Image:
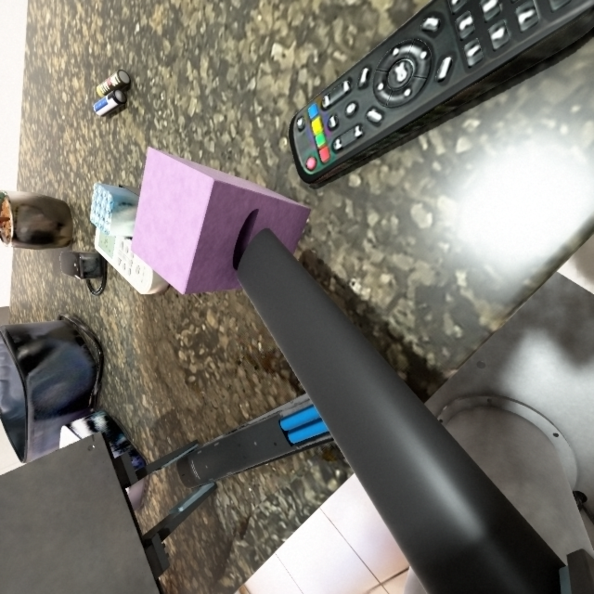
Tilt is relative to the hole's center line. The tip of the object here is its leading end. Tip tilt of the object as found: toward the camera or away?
As found, the tip is tilted 13° away from the camera.
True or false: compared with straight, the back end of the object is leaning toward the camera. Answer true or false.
true
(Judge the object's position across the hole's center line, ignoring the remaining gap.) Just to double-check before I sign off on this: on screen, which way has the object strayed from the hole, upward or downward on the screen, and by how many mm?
Downward, 5.1 mm
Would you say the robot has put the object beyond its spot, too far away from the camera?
Yes
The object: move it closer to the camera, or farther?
Closer
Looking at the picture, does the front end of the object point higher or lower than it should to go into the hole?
higher
